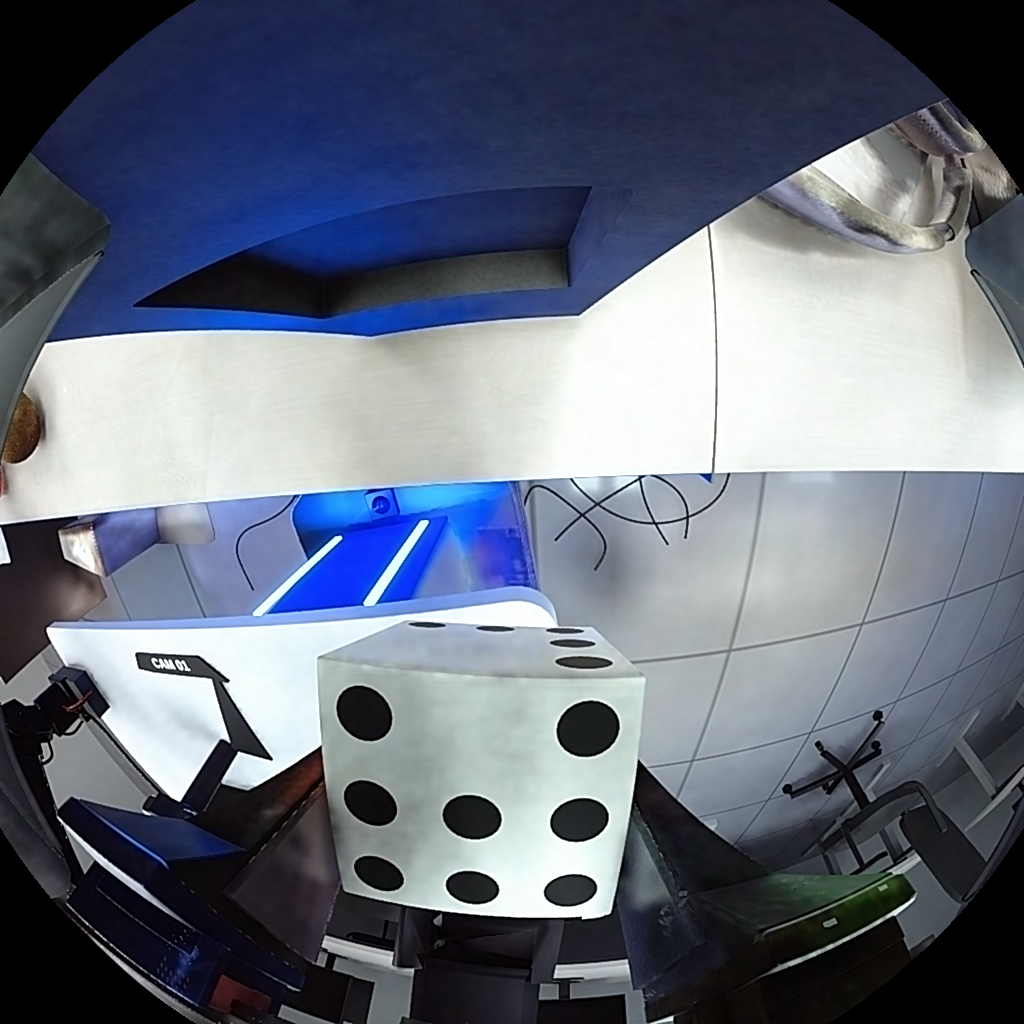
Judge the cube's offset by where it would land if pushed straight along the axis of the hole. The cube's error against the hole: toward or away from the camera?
Away
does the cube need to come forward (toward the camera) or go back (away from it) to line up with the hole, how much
forward, 2.2 mm
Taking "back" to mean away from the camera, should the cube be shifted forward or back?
forward
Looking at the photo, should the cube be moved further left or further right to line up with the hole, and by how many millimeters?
Further left, 8.3 mm
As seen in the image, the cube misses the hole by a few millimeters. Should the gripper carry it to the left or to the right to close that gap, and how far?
To the left, 8.3 mm
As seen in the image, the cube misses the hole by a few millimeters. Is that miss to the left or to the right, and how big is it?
To the right, 8.3 mm
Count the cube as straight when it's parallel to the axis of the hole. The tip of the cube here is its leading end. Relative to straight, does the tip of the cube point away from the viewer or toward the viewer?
away
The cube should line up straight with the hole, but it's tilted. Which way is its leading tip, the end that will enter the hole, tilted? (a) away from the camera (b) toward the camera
a
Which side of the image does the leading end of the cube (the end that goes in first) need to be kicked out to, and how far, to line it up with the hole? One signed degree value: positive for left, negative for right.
10.4°
